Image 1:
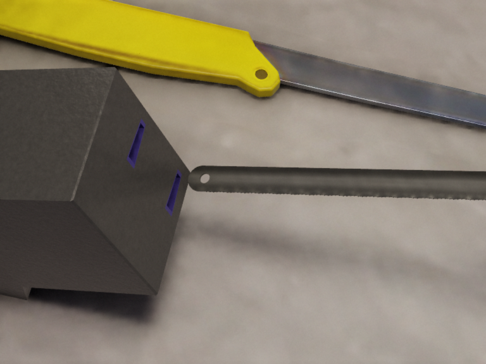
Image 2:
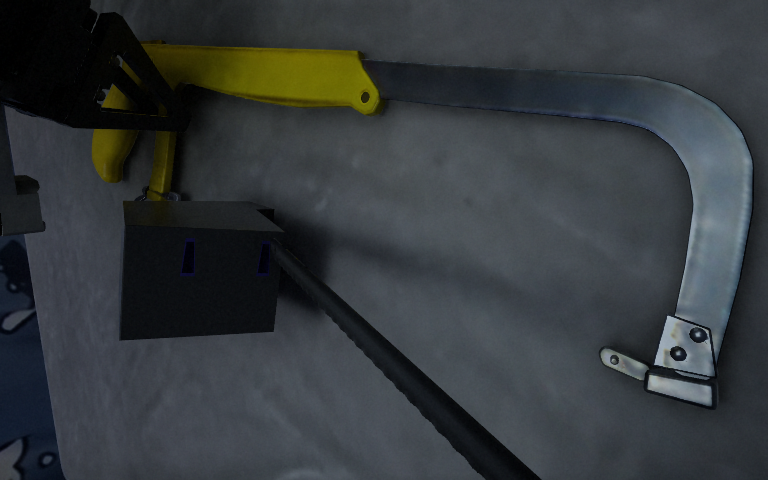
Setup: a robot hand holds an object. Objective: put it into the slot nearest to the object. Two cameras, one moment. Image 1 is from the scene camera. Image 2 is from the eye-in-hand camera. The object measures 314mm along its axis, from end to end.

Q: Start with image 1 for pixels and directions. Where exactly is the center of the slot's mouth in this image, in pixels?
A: (174, 192)

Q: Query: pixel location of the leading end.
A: (188, 178)

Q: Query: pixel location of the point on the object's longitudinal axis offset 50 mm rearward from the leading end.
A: (314, 181)

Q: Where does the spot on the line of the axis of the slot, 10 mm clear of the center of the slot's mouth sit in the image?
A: (198, 193)

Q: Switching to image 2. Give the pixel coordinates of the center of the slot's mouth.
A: (265, 258)

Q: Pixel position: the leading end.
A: (271, 246)

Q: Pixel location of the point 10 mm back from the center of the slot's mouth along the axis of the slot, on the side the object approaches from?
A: (271, 264)

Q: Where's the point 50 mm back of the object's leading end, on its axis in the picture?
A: (306, 280)

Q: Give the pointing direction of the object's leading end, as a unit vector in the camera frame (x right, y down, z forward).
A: [-0.46, -0.25, 0.85]

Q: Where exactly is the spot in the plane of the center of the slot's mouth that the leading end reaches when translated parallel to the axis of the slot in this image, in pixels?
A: (269, 244)

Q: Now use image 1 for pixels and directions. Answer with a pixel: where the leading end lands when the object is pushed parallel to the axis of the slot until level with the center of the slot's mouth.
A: (180, 177)

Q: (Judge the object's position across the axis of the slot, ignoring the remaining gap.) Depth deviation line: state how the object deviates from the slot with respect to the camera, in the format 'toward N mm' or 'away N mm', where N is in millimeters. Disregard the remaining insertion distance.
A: away 4.8 mm

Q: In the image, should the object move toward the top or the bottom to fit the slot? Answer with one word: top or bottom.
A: bottom

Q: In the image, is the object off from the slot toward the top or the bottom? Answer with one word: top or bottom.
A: top

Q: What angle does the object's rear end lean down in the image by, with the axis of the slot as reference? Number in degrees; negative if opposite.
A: 0

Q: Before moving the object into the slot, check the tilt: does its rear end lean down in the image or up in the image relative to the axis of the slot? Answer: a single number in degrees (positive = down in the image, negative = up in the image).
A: 0

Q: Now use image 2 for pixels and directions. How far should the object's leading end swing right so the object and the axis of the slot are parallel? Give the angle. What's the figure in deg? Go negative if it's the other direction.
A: 0

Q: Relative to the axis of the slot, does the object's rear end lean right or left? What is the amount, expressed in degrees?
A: 0°
